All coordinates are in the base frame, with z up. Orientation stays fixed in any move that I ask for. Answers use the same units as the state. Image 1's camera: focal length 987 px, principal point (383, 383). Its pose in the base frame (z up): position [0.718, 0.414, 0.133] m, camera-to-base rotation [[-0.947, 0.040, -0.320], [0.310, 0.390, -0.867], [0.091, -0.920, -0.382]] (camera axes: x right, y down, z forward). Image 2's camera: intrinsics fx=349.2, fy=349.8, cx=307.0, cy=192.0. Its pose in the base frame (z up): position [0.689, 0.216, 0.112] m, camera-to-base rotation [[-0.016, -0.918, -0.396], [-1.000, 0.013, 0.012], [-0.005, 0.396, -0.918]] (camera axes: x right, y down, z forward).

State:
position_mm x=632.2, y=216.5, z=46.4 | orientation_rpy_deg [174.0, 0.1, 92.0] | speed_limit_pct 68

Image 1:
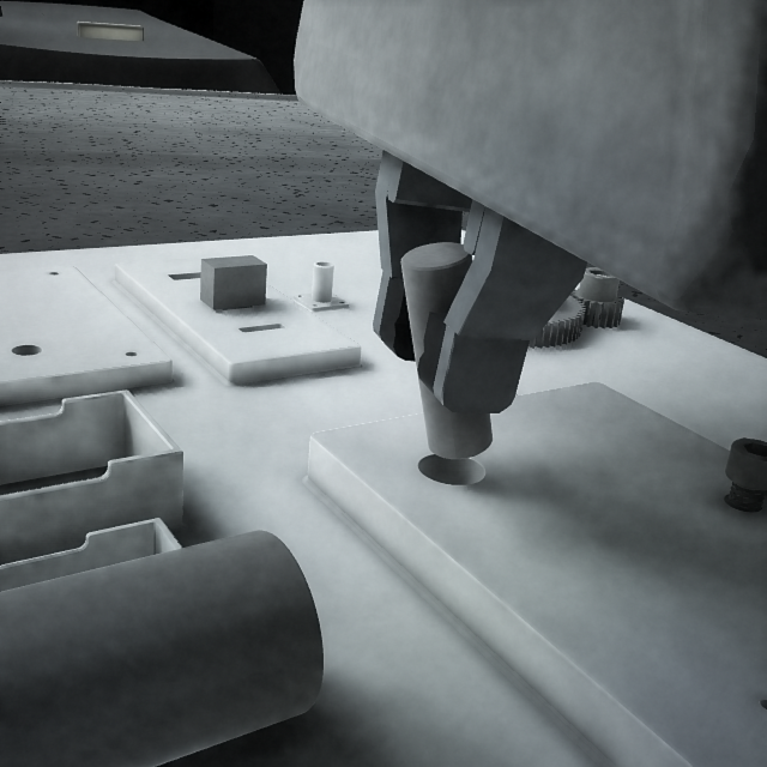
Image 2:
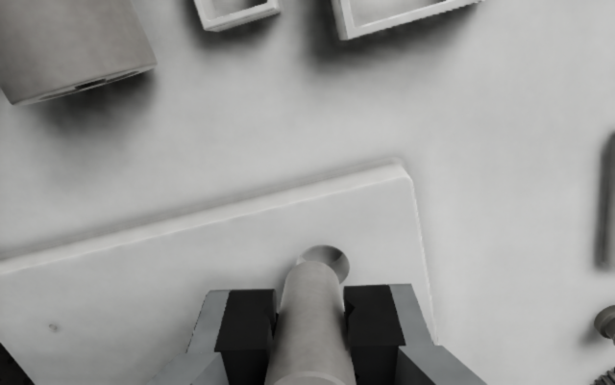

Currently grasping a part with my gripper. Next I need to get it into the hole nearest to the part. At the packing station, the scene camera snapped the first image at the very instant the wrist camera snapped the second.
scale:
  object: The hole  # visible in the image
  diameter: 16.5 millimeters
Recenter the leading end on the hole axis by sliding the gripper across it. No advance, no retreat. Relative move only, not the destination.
x=-0.1, y=-3.4, z=0.0
